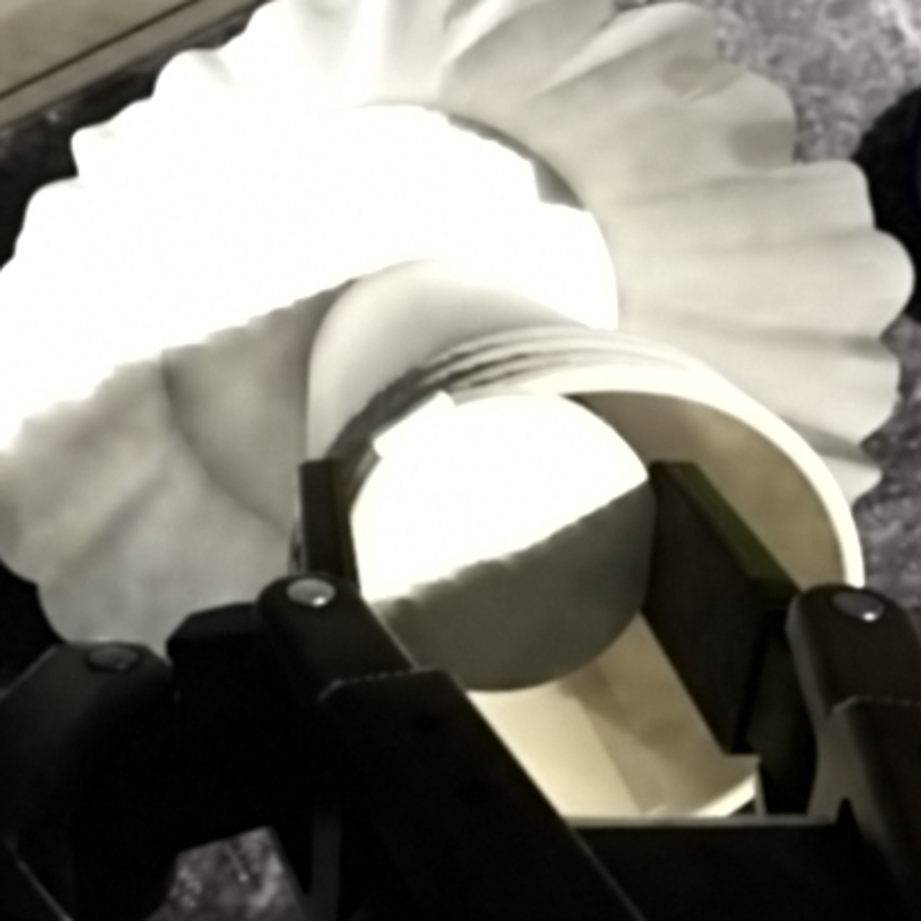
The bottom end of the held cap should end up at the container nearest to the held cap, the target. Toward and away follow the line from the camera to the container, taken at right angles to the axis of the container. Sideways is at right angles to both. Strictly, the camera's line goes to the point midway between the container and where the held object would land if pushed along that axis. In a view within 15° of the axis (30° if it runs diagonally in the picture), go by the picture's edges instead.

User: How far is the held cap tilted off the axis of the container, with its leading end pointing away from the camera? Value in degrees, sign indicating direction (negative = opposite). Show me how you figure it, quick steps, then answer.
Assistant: If it were straight, the held cap would be seen about 28° from end-on
It's seen about 25° from end-on
Its tail end leans 28 - 25 = 3° closer to the camera, so its leading end points farther from the camera
Answer: 3
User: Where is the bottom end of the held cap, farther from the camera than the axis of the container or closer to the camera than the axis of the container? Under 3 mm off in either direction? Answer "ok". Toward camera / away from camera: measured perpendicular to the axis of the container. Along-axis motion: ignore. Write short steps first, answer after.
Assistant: Leading end at (491, 532), container at (584, 640)
Gap along the axis ≈ 3.2 mm
Pushed straight in, it lands at (486, 523)
Its miss has a component of 148.6 px closer to the camera
Scale that way ≈ 5.95 px/mm
Offset = 148.6 / 5.95 = 25.0 mm
Answer: closer
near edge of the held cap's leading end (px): (421, 404)
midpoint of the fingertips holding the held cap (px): (491, 521)
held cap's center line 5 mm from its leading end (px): (498, 546)
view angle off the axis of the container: 34°
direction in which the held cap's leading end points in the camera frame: [-0.02, -0.32, 0.95]
